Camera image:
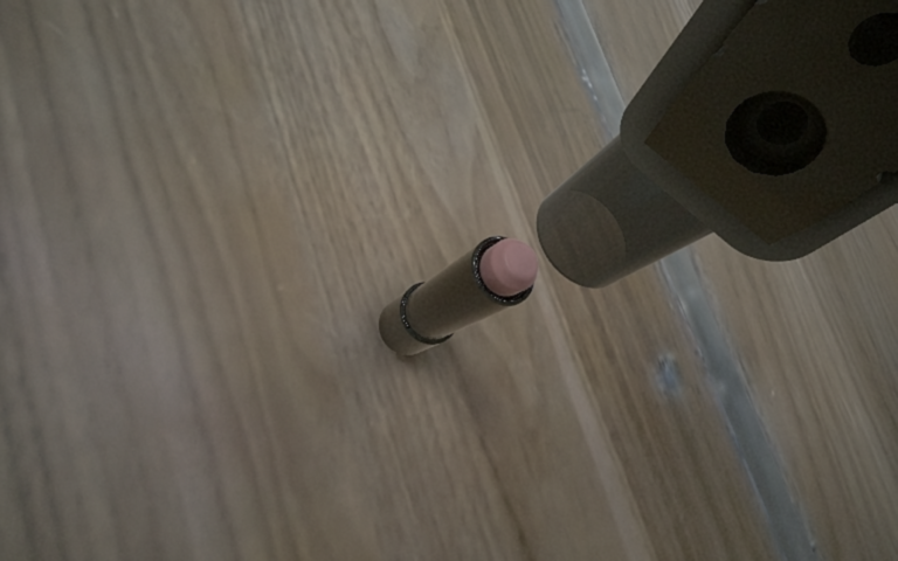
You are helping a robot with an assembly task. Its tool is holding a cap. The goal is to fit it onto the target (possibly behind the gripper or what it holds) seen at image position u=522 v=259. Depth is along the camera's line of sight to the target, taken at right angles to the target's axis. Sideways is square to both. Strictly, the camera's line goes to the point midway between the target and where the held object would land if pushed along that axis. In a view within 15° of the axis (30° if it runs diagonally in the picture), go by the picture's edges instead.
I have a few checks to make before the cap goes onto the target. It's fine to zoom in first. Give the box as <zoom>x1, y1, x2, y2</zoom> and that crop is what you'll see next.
<zoom>430, 160, 680, 410</zoom>
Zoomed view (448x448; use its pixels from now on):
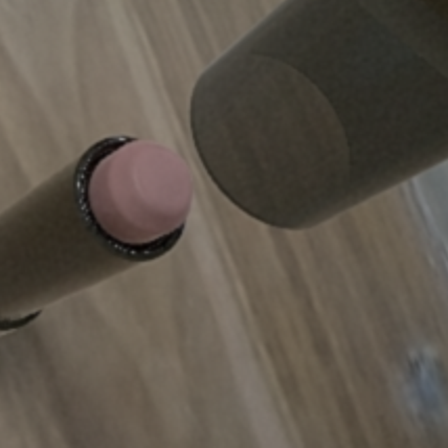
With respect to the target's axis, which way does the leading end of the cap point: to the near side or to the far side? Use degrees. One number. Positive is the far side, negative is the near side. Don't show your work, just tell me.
1
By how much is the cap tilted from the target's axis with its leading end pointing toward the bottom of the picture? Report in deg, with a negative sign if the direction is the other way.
4
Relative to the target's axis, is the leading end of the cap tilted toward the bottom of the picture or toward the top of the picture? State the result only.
Down
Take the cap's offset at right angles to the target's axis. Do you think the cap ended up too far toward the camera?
Yes
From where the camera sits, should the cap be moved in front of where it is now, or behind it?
behind
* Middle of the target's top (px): (164,178)
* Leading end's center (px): (273,137)
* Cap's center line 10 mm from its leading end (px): (344,89)
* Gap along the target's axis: 19.4 mm
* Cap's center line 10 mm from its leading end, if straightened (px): (350,96)
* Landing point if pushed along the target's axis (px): (162,198)
